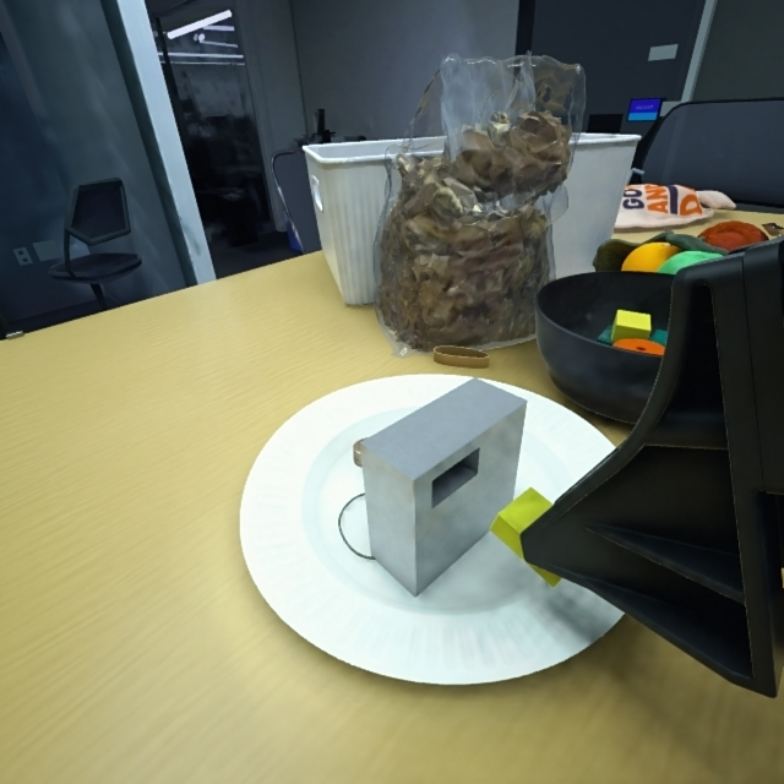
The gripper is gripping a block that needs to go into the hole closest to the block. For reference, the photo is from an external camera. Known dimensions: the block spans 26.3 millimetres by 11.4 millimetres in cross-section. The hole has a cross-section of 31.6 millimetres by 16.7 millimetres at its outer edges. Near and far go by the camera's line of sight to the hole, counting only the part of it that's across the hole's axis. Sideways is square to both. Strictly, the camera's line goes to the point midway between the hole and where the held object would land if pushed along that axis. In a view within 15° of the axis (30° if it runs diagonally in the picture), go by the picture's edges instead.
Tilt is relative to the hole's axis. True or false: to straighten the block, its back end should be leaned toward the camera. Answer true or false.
true
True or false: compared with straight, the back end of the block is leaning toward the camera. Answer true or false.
false
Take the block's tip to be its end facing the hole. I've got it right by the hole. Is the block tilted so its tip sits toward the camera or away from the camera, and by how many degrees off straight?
Tip toward the camera, 11°
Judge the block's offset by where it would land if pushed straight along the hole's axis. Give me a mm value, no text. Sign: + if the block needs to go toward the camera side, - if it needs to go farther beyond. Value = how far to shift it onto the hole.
10.3
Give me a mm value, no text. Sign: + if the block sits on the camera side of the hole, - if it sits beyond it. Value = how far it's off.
-10.3
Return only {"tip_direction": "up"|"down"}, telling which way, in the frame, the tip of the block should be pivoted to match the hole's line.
{"tip_direction": "down"}
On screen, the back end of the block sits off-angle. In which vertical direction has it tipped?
Down
